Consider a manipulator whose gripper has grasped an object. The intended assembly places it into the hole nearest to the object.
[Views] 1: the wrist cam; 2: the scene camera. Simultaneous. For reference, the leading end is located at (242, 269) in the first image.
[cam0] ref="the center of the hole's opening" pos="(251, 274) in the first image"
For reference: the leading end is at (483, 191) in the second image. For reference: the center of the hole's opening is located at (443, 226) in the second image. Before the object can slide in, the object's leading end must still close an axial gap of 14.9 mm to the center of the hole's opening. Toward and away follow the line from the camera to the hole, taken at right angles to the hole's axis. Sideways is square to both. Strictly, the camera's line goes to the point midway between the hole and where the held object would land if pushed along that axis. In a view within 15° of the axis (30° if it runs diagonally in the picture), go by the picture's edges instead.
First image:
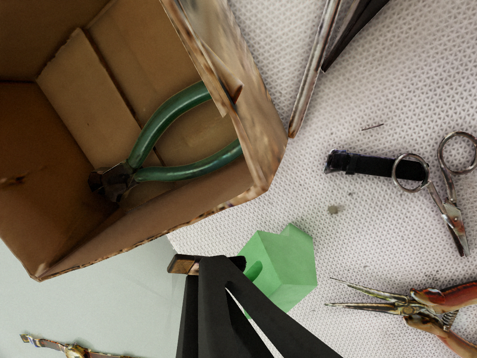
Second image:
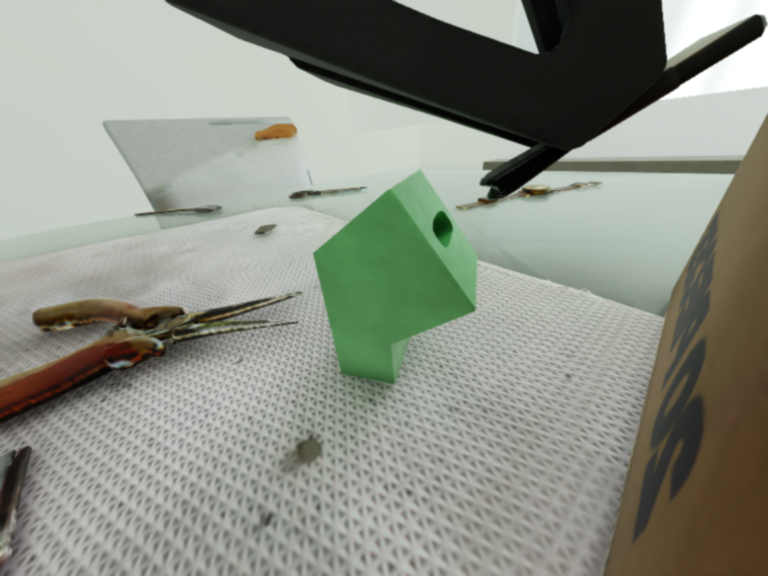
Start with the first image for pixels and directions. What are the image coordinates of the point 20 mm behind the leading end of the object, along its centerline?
(210, 266)
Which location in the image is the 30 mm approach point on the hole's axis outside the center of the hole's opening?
(209, 271)
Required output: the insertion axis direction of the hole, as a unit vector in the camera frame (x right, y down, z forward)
[0.81, 0.27, 0.53]
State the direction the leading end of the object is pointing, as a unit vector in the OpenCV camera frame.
[0.84, 0.25, 0.49]
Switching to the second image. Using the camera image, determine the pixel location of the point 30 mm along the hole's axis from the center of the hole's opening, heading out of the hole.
(550, 158)
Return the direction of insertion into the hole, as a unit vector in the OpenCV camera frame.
[-0.73, 0.42, 0.54]
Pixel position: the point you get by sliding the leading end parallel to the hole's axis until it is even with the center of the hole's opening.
(430, 225)
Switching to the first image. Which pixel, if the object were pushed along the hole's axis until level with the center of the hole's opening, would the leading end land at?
(262, 270)
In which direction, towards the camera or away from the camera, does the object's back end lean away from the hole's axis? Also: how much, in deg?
3 degrees away
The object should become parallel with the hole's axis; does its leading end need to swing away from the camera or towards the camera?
away
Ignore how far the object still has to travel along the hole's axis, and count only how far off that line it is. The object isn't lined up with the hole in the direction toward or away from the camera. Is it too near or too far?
Too near
